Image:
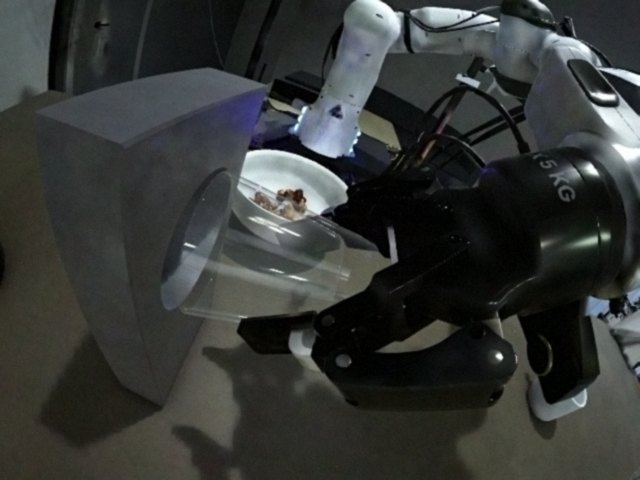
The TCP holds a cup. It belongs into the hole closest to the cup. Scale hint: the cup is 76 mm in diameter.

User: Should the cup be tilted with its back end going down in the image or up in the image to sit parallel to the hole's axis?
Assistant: Down

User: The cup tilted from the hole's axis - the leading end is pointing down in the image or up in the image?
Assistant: Down

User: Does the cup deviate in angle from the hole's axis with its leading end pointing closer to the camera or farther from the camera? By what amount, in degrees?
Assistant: 1° farther

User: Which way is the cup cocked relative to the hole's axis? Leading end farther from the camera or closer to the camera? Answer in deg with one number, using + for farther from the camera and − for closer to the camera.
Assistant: 1
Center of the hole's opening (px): (198, 239)
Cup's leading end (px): (207, 242)
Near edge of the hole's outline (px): (174, 229)
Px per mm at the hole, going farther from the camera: 0.5
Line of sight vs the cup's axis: 75°
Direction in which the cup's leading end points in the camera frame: [-0.95, -0.29, -0.12]
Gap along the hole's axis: 4.8 mm
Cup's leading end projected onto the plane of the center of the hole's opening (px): (199, 238)
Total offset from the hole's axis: 0.8 mm
